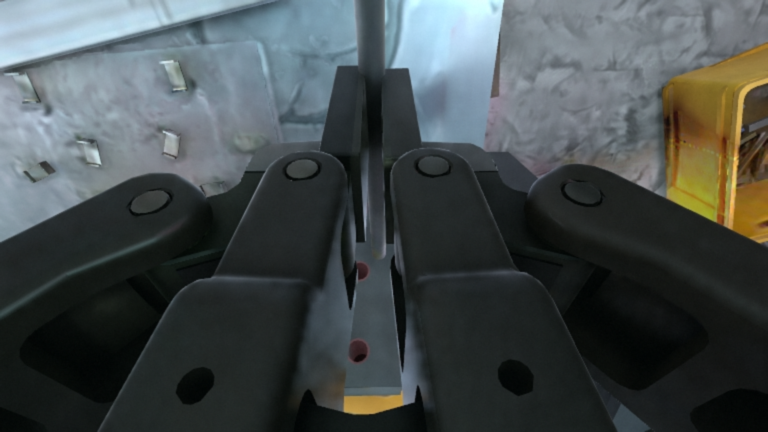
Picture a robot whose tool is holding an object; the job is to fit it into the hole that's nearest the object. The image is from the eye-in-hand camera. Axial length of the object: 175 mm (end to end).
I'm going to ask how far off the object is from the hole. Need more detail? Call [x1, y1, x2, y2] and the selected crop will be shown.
[340, 220, 440, 320]
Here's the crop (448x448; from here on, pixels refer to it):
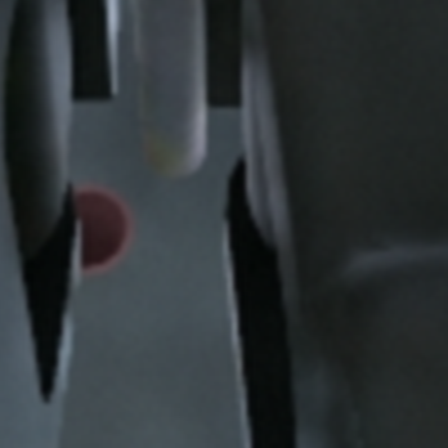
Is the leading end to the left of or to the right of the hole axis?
right
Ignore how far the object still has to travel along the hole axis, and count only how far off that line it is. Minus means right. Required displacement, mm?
9.6 mm
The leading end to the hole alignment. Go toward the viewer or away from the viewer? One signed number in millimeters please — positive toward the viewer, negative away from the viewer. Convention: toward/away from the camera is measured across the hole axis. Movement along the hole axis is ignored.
+2.0
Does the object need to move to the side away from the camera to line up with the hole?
No
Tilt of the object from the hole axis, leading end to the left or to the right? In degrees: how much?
0 degrees
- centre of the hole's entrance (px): x=87, y=229
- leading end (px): x=174, y=152
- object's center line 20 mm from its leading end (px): x=170, y=46
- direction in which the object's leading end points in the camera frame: [0.01, 0.56, 0.83]
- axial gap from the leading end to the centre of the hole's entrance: 11.2 mm
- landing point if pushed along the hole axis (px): x=177, y=200
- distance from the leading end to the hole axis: 9.8 mm
